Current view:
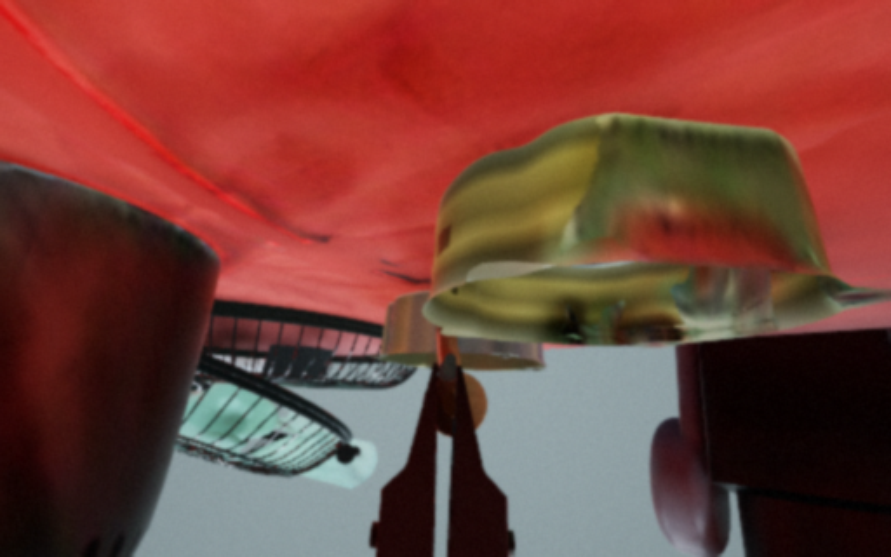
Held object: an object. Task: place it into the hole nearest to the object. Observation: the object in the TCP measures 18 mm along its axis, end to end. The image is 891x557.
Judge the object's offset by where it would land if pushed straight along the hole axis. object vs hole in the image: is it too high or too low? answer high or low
high
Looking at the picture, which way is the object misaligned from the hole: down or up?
Up
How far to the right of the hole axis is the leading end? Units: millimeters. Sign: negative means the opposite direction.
-2
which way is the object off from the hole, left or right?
left
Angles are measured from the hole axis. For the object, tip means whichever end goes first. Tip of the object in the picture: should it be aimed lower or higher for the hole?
higher
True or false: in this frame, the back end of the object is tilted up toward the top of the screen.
True
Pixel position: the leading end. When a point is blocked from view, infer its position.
[447, 372]
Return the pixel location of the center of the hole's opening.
[455, 403]
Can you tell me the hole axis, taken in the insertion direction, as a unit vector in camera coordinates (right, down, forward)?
[-0.06, 0.29, 0.96]
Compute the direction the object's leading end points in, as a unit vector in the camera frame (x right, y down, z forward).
[-0.03, 0.40, 0.92]
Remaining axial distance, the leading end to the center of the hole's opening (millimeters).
Unclear from nearly end-on: probably 0 to 8 mm. A look from the side would help.
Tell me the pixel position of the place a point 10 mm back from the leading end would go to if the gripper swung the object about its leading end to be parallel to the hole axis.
[450, 369]
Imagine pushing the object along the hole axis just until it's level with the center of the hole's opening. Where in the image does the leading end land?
[447, 372]
